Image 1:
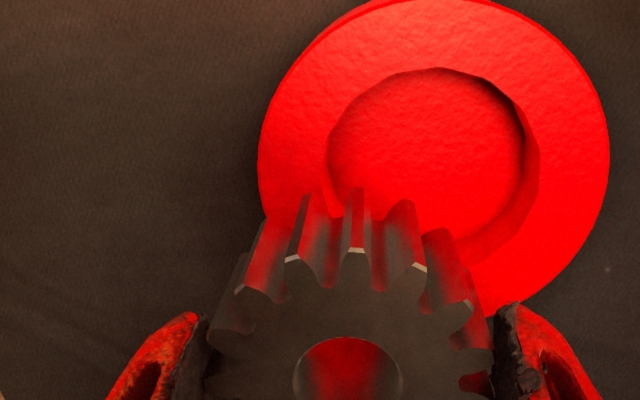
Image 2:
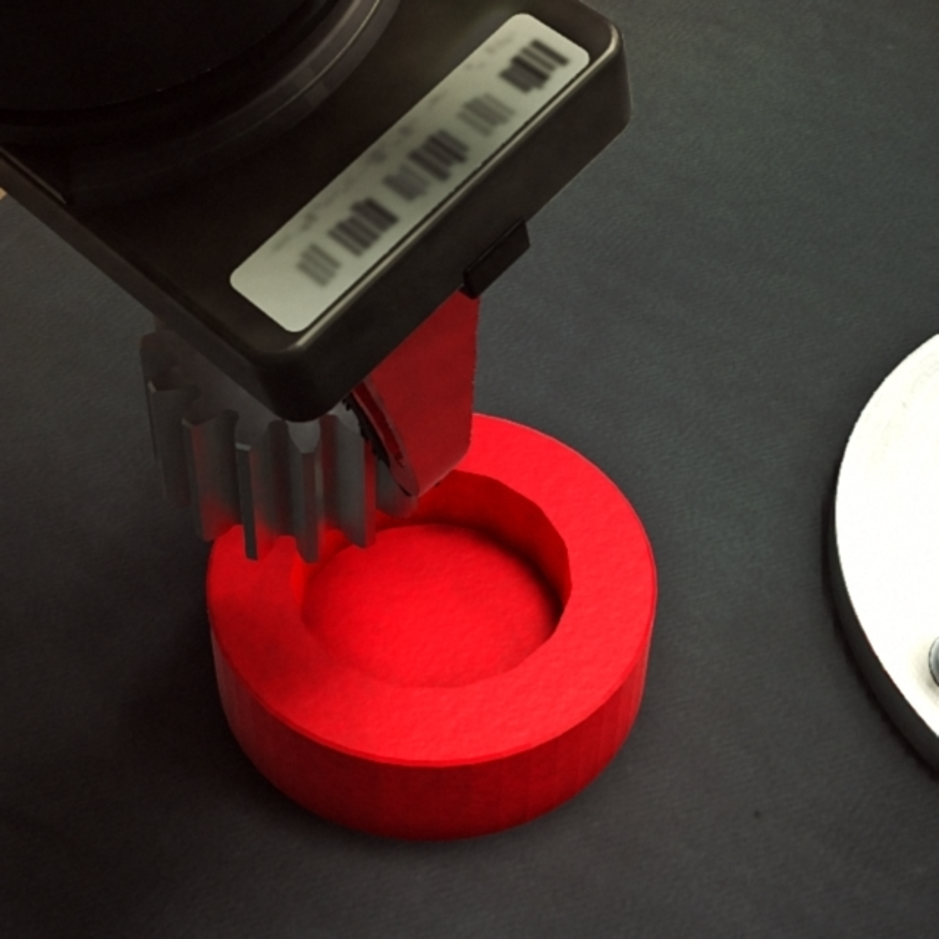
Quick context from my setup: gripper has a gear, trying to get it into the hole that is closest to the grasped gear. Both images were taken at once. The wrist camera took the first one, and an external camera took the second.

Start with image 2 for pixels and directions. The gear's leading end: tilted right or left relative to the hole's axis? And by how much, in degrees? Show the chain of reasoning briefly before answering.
Leading end at [296, 454]
10 mm back along its center line: [294, 410]
If it were straight, that would be at [293, 409]
The difference has a component of 0.7 px right
At about 6.79 px/mm, that's 0.7 / 6.79 = 0.1 mm
Its back end leans asin(0.1 / 10) = 1° that way, so its leading end points left
Answer: left, 1°

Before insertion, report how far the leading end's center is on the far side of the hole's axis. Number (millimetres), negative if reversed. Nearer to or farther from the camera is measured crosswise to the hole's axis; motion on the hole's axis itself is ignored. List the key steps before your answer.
Image 2: leading end at [296, 454], hole at [431, 573]
Image 1: leading end at [351, 297], hole at [428, 176]
Let g be the gap along the axis, d the offset away from image 2's camera, and s the offset to the right in image 2
s ≈ -20.4 mm
In image 2 it looks 17.9 mm out along the axis: 0.62 g + 0.79 d + 0.04 s = 17.9
In image 1 it looks 18.1 mm out along the axis: 0.32 g - 0.76 d - 0.56 s = 18.1
Solving: g = 26.9 mm, d = 2.6 mm
Answer: +2.6

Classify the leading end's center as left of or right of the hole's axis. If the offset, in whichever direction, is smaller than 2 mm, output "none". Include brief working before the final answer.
Leading end at [296, 454], hole at [431, 573]
Gap along the axis ≈ 27.0 mm
Pushed straight in, it lands at [305, 564]
Its miss has a component of 126.4 px left
Scale that way ≈ 6.2 px/mm
Offset = 126.4 / 6.2 = 20.4 mm
Answer: left

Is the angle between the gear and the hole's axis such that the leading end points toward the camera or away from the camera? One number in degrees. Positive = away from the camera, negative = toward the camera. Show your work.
Leading end at [296, 454]
10 mm back along its center line: [294, 410]
If it were straight, that would be at [293, 409]
The difference has a component of 0.7 px toward the camera
At about 4.97 px/mm, that's 0.7 / 4.97 = 0.1 mm
Its back end leans asin(0.1 / 10) = 1° that way, so its leading end points away from the camera
Answer: +1
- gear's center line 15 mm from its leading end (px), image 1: [349, 344]
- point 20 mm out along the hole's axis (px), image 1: [436, 211]
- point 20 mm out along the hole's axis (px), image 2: [432, 493]
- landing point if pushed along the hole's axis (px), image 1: [356, 237]
